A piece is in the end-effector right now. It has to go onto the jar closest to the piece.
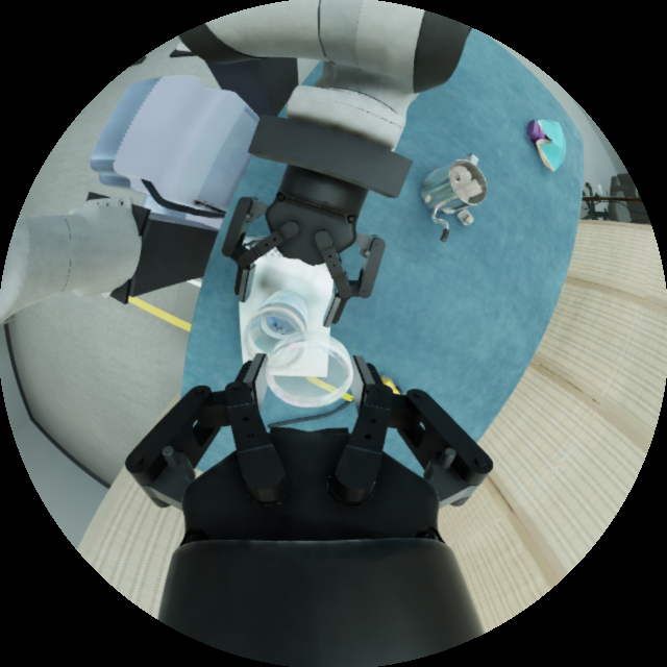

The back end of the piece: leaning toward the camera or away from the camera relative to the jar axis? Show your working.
If it were straight, the piece would be seen about 28° from end-on
It's seen about 38° from end-on
Its back end leans 38 - 28 = 10° away from the camera, so its leading end points toward the camera
Answer: Away
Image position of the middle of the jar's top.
(272, 344)
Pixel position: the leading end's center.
(309, 368)
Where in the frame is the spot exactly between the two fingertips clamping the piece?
(309, 369)
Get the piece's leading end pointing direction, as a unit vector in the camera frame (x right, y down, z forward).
[-0.07, -0.49, 0.87]
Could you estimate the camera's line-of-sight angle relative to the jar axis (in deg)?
24°
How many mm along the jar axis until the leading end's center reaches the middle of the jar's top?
37.9 mm
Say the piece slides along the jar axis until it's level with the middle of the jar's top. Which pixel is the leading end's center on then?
(309, 346)
